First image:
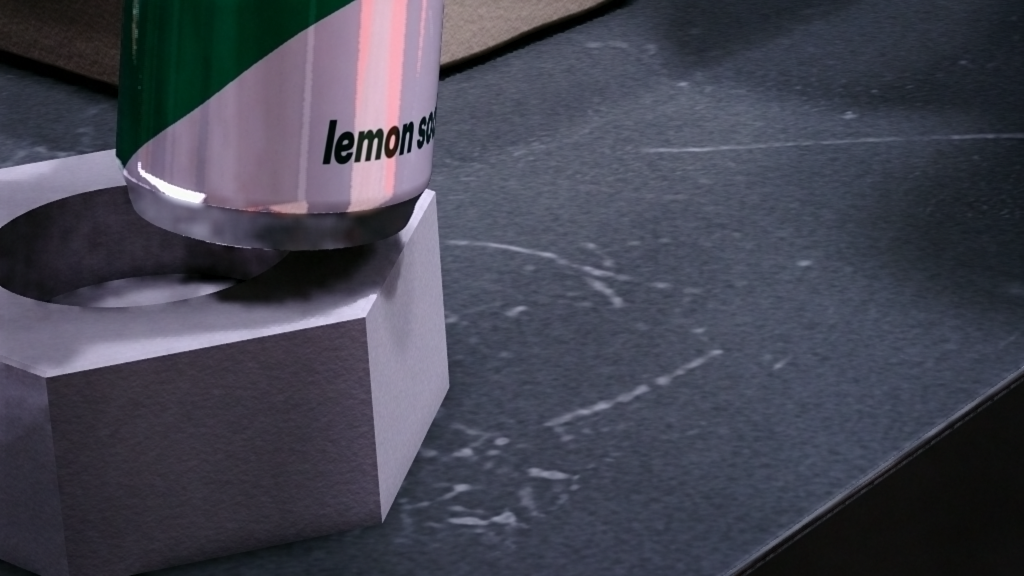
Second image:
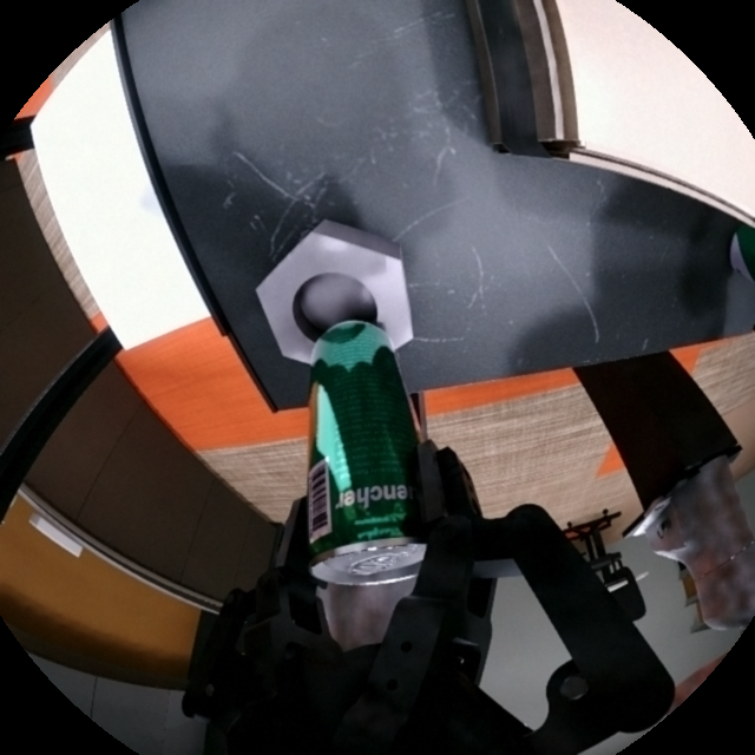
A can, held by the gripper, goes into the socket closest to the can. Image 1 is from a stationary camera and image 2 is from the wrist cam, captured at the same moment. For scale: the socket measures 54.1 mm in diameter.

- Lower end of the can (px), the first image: [271, 211]
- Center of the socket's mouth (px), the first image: [140, 242]
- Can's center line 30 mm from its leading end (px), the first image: [281, 36]
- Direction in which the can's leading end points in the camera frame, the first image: [-0.08, 0.95, 0.29]
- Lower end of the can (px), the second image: [353, 351]
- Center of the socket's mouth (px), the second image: [334, 313]
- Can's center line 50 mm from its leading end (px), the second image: [360, 407]
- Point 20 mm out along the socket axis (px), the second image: [328, 329]
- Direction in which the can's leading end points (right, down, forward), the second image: [-0.13, -0.64, 0.76]
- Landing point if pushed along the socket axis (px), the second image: [354, 344]
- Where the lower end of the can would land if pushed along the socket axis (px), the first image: [275, 260]
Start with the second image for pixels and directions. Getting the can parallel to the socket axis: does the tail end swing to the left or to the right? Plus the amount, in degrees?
Left, 10 deg
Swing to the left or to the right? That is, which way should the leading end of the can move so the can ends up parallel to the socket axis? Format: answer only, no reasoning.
Right
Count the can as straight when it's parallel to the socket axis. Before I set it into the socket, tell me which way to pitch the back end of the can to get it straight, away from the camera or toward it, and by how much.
Away from the camera by 3°
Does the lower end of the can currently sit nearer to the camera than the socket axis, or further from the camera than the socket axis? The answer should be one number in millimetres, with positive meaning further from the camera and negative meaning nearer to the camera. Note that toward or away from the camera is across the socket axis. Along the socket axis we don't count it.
19.2
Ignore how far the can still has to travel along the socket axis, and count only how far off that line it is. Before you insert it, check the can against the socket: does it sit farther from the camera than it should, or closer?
Farther
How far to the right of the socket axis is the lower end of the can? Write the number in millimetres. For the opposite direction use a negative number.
17.8
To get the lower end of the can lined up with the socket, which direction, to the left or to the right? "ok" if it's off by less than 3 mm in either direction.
Left
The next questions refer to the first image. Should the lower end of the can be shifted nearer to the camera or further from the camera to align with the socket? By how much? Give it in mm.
Further, 13.6 mm
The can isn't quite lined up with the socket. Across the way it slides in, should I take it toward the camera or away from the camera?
away
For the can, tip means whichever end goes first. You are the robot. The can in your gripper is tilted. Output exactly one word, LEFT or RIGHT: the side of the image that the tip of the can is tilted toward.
LEFT
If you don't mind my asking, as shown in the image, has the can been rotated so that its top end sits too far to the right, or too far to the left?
Its top end sits 8° too far to the right.
